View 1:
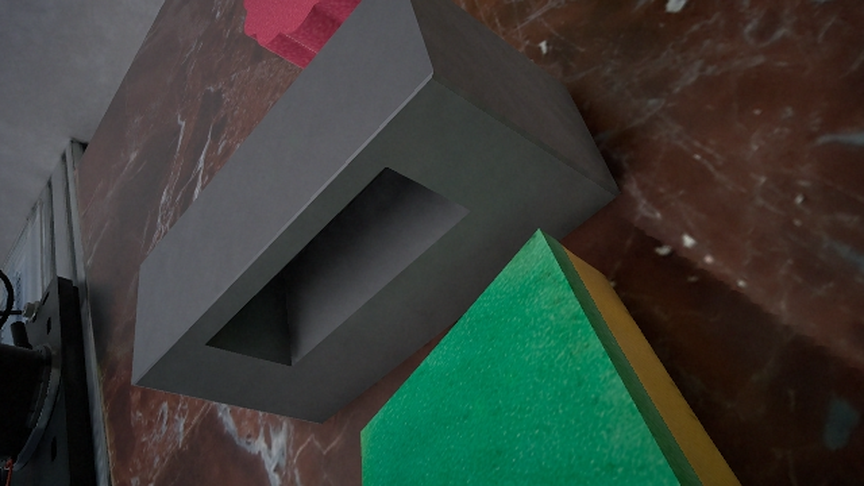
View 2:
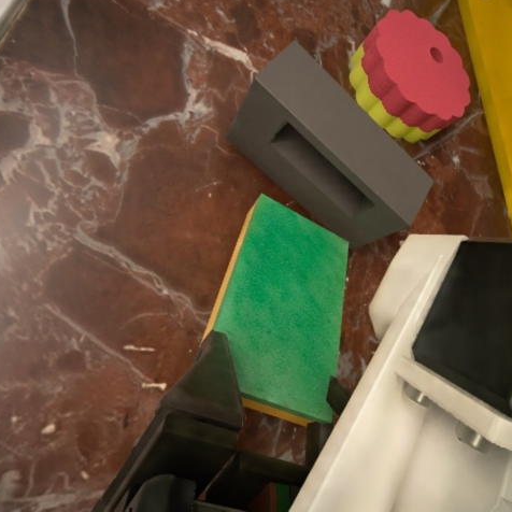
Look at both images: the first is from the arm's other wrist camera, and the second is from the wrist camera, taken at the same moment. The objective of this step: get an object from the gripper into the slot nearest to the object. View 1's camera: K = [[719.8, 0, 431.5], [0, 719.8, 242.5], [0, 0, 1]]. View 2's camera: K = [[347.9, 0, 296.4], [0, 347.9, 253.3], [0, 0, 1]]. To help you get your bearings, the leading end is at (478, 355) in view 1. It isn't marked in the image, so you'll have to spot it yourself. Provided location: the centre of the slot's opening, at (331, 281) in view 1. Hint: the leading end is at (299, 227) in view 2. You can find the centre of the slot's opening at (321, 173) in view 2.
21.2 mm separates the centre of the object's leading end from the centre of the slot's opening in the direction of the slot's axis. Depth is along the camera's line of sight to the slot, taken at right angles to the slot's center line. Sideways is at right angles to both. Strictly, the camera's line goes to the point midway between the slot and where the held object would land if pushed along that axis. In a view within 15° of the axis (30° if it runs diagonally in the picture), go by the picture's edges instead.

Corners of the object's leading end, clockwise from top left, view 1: (537, 227), (604, 273), (427, 463), (360, 430)
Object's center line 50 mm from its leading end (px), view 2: (285, 288)
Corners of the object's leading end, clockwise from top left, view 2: (261, 192), (349, 241), (330, 256), (247, 211)
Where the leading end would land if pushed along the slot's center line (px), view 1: (458, 285)
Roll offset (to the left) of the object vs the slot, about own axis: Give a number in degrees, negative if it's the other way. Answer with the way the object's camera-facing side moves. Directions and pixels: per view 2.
1
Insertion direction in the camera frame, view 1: [-0.20, -0.75, 0.63]
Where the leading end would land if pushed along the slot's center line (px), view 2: (314, 205)
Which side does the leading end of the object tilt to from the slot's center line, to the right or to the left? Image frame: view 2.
Left
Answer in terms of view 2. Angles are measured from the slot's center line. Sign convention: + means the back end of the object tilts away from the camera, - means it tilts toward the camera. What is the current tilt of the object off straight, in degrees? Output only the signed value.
-16
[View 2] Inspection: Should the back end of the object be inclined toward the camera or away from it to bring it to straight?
The back end should be inclined 16° away from the camera.
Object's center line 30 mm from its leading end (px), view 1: (504, 442)
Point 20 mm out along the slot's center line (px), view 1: (341, 350)
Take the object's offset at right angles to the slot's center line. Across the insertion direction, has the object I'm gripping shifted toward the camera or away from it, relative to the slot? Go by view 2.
It has shifted away from the camera.
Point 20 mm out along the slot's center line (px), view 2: (304, 194)
